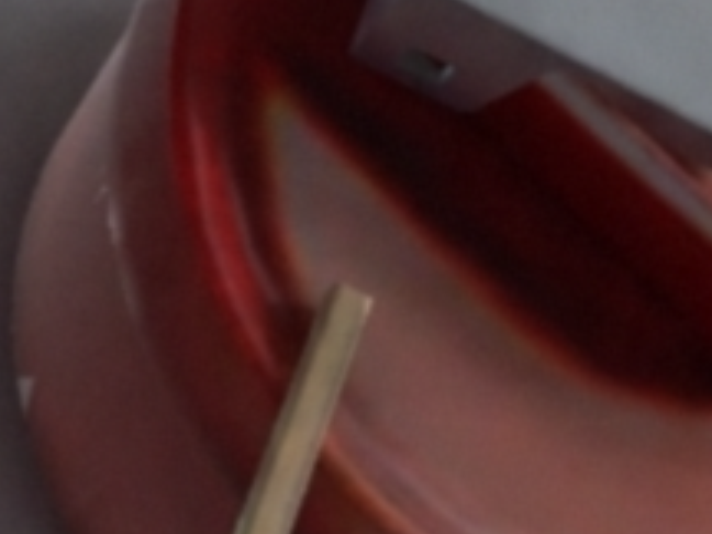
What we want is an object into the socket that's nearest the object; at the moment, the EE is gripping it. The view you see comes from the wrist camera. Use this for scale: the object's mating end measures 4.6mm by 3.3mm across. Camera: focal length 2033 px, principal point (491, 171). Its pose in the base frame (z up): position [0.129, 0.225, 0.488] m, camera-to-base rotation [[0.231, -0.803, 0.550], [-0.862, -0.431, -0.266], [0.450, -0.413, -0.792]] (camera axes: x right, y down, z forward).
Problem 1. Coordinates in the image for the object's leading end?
(349, 296)
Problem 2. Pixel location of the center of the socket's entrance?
(424, 65)
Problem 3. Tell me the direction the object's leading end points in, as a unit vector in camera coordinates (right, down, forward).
[0.24, -0.74, 0.63]
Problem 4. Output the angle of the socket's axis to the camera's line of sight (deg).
54
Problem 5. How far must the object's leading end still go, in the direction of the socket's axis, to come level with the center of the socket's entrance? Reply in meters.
0.030 m
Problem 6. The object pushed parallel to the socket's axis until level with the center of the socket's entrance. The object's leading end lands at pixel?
(420, 74)
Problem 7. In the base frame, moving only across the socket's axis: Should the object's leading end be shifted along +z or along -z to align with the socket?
+z
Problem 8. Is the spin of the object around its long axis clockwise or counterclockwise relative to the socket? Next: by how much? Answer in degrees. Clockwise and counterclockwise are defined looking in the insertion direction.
Can't tell exactly from this view: probably between 14° clockwise and 19° counterclockwise. A closer look or another angle would help.
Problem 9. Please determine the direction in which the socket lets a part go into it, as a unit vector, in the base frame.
[1.00, 0.00, 0.00]
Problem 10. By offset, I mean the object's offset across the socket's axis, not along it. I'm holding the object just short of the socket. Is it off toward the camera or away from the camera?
It's off away from the camera.
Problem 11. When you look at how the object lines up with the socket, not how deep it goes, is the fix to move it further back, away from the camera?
No
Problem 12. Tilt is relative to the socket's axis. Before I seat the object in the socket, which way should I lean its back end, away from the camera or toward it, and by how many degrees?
Away from the camera, by 5 degrees.
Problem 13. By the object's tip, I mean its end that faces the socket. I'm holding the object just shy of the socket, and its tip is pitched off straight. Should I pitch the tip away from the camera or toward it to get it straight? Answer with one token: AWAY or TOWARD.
TOWARD
